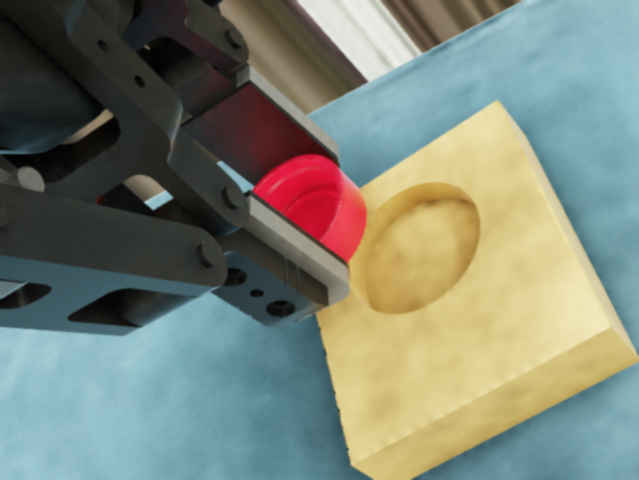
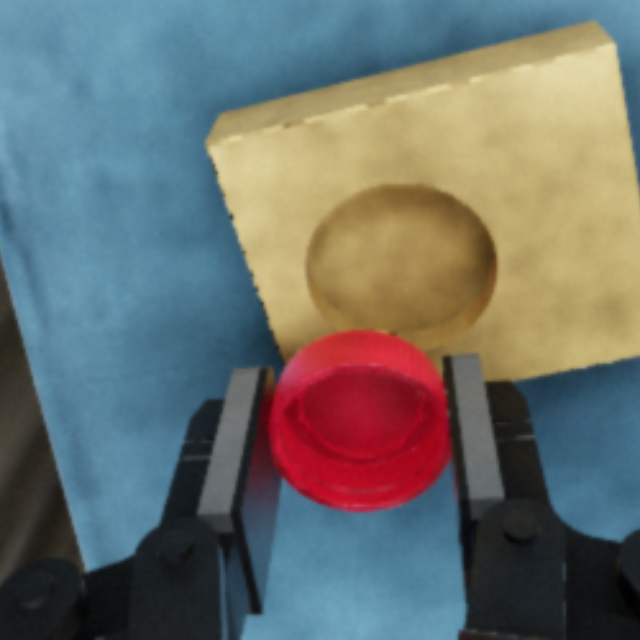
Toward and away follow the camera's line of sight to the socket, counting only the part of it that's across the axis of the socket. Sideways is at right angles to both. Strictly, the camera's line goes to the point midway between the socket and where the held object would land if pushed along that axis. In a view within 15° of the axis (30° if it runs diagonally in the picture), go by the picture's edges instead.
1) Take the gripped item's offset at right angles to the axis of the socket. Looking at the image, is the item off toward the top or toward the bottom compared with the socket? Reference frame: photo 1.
It's off toward the bottom of the image.
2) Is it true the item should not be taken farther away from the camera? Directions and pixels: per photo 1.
Yes
